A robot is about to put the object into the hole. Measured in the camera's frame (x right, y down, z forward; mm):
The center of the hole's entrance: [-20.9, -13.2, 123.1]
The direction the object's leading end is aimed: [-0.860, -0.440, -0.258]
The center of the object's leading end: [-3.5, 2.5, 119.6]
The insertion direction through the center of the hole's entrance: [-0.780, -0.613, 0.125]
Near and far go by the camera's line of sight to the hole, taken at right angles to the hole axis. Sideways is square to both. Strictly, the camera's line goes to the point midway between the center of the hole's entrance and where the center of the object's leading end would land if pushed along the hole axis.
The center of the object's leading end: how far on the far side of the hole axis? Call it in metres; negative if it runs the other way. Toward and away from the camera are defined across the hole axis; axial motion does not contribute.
-0.0006
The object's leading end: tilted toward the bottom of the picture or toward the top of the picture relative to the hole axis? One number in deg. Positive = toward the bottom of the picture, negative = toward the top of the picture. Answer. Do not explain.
11
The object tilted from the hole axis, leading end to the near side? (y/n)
yes
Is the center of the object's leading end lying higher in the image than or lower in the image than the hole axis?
lower
